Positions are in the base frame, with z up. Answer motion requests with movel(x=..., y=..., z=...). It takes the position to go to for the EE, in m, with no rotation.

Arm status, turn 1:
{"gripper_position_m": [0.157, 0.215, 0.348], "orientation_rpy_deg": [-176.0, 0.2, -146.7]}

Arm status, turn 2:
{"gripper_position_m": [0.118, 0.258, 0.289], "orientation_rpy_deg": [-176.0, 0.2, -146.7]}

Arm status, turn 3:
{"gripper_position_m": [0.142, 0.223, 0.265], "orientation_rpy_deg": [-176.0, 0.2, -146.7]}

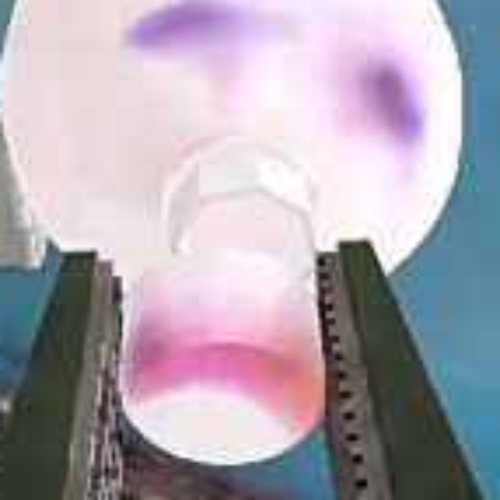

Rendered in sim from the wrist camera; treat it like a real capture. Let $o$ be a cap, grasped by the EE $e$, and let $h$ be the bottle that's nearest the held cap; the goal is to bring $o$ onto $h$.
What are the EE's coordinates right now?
[0.142, 0.223, 0.265]
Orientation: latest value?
[-176.0, 0.2, -146.7]
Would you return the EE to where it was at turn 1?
movel(x=0.157, y=0.215, z=0.348)
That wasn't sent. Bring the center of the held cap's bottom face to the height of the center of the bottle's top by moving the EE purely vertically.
movel(x=0.142, y=0.223, z=0.253)
